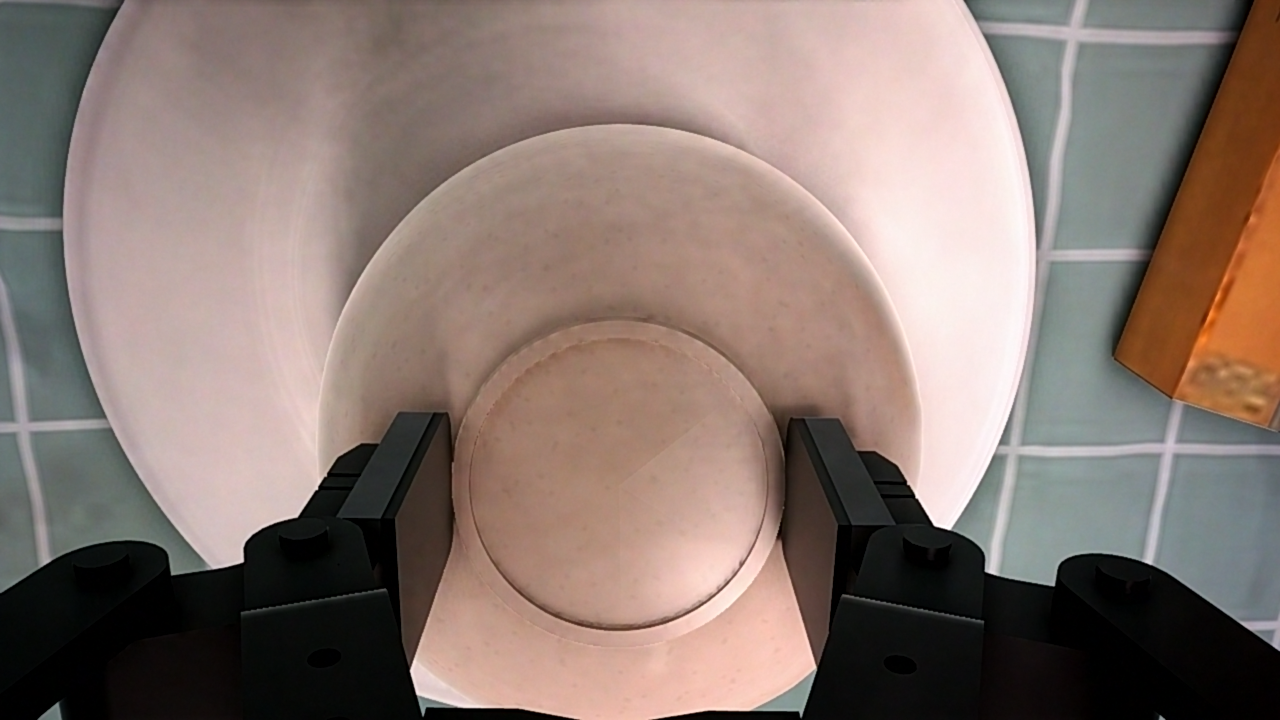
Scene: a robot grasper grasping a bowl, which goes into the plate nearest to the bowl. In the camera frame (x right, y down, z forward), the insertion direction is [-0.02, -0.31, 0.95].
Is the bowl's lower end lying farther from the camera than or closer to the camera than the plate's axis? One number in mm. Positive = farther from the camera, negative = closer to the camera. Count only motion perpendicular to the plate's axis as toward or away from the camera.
16.7
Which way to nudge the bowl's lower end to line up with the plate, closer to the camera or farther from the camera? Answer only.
closer
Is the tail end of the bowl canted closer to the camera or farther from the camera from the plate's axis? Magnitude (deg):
closer, 12°
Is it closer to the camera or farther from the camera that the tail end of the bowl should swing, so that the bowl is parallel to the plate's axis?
farther
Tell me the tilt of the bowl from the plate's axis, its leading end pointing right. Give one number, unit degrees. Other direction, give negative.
2
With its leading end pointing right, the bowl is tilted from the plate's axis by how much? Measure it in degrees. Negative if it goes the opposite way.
2
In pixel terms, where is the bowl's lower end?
x=621, y=421
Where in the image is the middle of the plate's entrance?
x=560, y=307
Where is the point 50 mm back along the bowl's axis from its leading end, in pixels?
x=619, y=476
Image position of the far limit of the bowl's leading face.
x=598, y=699
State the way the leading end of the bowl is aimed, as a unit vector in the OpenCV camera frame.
[-0.01, -0.11, 0.99]
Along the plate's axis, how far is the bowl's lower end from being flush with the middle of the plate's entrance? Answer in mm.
21.4 mm
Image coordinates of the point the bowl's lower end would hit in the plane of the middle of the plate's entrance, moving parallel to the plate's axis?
x=620, y=385
